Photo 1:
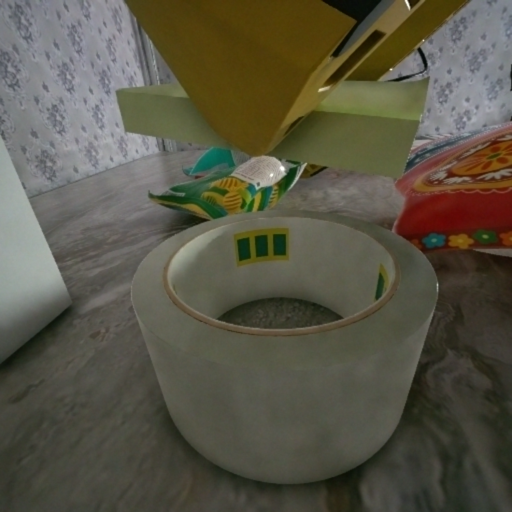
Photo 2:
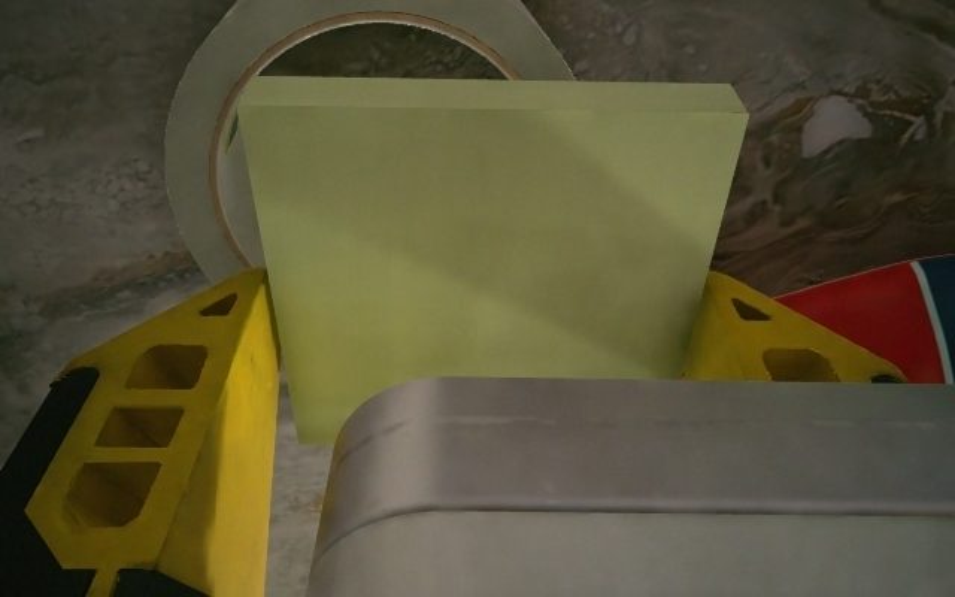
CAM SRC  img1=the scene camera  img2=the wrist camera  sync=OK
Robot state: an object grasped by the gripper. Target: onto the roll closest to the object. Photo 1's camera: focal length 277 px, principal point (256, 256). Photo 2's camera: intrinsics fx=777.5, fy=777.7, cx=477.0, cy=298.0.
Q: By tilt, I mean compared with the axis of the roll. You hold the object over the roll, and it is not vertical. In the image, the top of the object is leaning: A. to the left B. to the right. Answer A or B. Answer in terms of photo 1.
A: B

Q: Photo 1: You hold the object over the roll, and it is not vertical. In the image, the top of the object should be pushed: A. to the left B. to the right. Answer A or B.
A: A

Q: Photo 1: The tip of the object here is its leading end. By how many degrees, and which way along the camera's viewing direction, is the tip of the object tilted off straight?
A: 8° away from the camera

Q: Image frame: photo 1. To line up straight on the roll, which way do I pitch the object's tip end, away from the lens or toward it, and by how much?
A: Toward the lens, 8°

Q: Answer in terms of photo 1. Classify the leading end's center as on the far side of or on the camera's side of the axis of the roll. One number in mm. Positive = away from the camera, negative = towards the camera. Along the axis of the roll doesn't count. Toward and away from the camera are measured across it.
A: 18
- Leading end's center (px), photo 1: (291, 124)
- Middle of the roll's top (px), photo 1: (277, 254)
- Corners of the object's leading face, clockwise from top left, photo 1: (124, 132), (248, 102), (416, 118), (401, 179)
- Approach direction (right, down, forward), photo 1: [0.06, 0.88, 0.47]
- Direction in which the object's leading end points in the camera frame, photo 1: [-0.02, 0.81, 0.59]
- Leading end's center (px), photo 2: (486, 268)
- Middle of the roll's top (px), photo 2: (387, 190)
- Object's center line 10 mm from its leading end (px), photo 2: (487, 301)
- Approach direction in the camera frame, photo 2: [-0.10, -0.52, 0.85]
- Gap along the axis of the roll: 41 mm
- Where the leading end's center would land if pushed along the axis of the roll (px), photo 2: (467, 181)
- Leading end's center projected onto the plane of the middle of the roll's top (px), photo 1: (291, 234)

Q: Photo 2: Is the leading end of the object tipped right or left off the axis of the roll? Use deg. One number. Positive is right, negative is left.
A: 6

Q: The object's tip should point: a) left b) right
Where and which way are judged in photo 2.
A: a
